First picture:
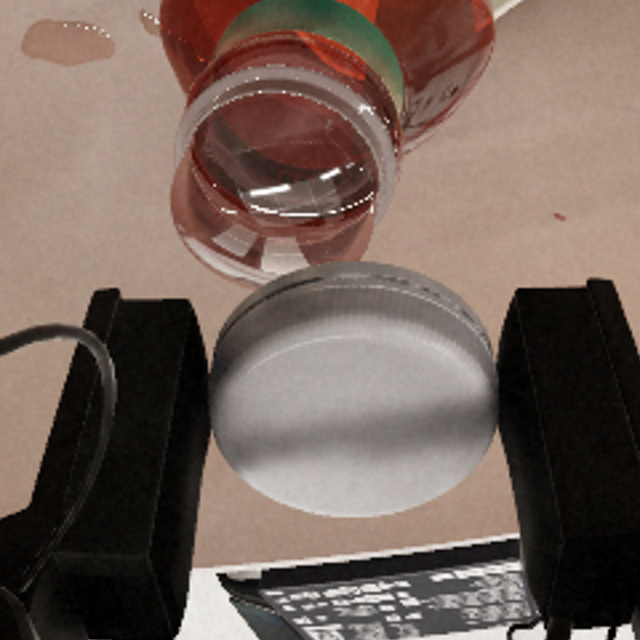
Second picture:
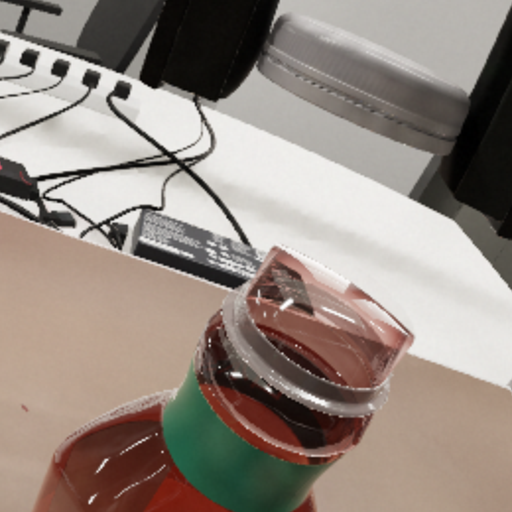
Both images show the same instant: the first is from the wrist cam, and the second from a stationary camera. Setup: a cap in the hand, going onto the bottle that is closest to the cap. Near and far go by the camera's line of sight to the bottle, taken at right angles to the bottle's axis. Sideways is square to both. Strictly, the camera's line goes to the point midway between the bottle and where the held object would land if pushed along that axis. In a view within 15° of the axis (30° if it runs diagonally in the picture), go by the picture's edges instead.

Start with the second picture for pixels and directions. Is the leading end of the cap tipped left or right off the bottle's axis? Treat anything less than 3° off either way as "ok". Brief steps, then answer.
Leading end at x=354, y=105
10 mm back along its center line: x=375, y=58
If it were straight, that would be at x=379, y=60
The difference has a component of 4.8 px left
At about 5.4 px/mm, that's 4.8 / 5.4 = 0.9 mm
Its back end leans asin(0.9 / 10) = 5° that way, so its leading end points right
Final answer: Right
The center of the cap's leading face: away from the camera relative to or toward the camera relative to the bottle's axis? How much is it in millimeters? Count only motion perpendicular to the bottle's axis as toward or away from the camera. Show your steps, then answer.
The second picture: leading end at x=354, y=105, bottle at x=344, y=292
The first picture: leading end at x=353, y=373, bottle at x=270, y=214
Let g be the gap along the axis, d the offset away from the second picture's camera, and s the offset to the right in the second picture
s ≈ -17.2 mm
In the second picture it looks 30.9 mm out along the axis: 0.93 g + 0.38 d + 0.03 s = 30.9
In the first picture it looks 18.7 mm out along the axis: 0.58 g + 0.81 d + 0.09 s = 18.7
Solving: g = 33.3 mm, d = 1.1 mm
Final answer: 1.1 mm away
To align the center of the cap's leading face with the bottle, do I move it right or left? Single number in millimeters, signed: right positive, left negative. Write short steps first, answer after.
Leading end at x=354, y=105, bottle at x=344, y=292
Gap along the axis ≈ 33.5 mm
Pushed straight on, it lands at x=274, y=246
Its miss has a component of 83.4 px left
Scale that way ≈ 4.85 px/mm
Offset = 83.4 / 4.85 = 17.2 mm
Final answer: 17.2
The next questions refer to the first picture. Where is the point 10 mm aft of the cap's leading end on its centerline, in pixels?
x=354, y=423
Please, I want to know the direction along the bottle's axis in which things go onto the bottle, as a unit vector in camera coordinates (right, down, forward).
[0.04, -0.51, 0.86]
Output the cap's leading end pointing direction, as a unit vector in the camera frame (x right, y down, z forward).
[-0.06, -0.50, 0.86]
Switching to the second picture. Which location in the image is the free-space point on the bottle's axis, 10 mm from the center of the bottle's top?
x=369, y=253
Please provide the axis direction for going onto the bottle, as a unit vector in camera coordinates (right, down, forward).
[-0.42, 0.75, 0.51]
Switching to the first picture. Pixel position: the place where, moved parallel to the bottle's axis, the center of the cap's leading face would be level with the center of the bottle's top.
x=368, y=238
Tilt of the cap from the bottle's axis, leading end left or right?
Left
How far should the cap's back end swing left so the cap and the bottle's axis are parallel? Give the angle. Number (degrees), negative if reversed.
5
